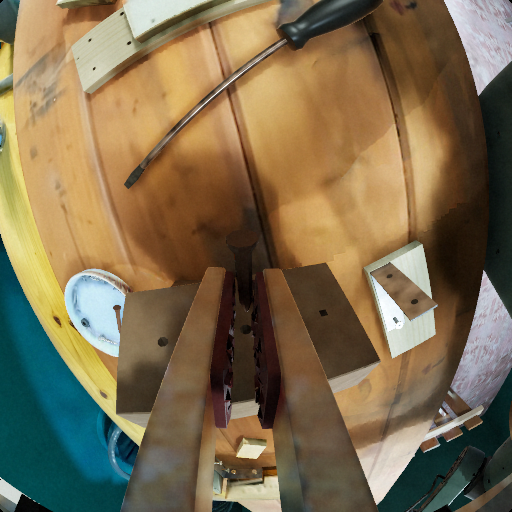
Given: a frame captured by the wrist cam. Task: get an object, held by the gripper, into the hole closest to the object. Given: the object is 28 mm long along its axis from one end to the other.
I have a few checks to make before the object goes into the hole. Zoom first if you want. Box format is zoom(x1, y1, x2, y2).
zoom(130, 210, 350, 430)
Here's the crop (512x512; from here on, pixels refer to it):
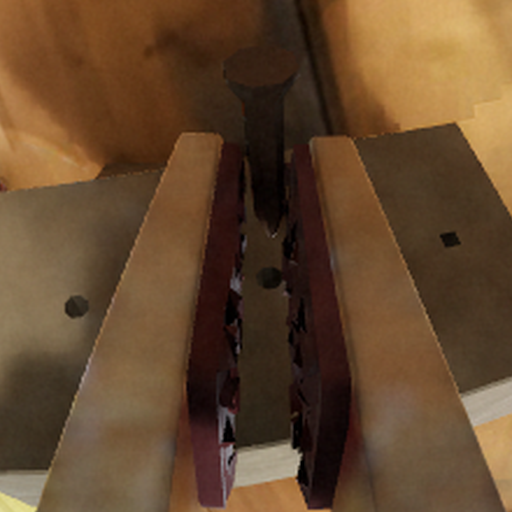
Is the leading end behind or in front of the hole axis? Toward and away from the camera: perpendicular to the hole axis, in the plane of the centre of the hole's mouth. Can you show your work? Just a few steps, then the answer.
Leading end at (271, 234), hole at (269, 277)
Gap along the axis ≈ 29.0 mm
Pushed straight in, it lands at (274, 326)
Its miss has a component of 48.7 px toward the viewer
Scale that way ≈ 4.73 px/mm
Offset = 48.7 / 4.73 = 10.3 mm
Answer: In front
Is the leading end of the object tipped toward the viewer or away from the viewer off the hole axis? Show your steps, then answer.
If it were straight, the object would be seen about 35° from end-on
It's seen about 40° from end-on
Its rear end leans 40 - 35 = 5° away from the viewer, so its leading end points toward the viewer
Answer: Toward
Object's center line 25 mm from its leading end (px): (261, 85)
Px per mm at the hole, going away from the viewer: 4.5
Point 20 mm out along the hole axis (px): (266, 214)
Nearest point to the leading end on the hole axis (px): (265, 178)
